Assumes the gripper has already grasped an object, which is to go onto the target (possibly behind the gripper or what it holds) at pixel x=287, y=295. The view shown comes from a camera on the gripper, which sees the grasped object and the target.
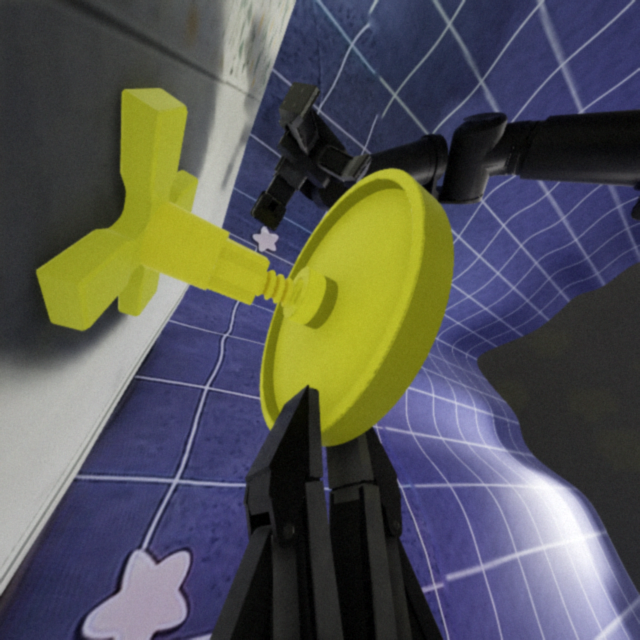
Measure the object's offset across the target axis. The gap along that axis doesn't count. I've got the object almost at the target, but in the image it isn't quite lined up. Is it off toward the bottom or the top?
top
